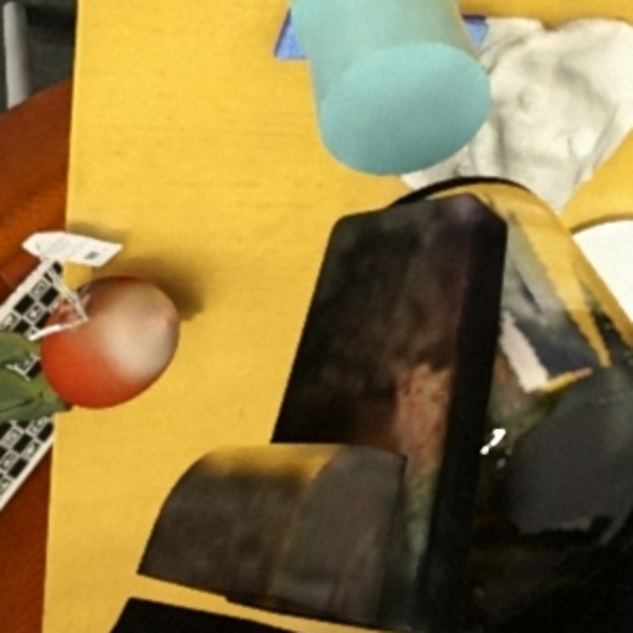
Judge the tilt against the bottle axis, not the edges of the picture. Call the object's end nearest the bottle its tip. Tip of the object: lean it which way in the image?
Right
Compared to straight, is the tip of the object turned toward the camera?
No
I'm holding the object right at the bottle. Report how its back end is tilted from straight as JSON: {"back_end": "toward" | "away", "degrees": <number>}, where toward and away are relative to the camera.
{"back_end": "toward", "degrees": 4}
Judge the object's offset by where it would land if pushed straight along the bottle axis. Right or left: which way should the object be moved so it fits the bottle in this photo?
right
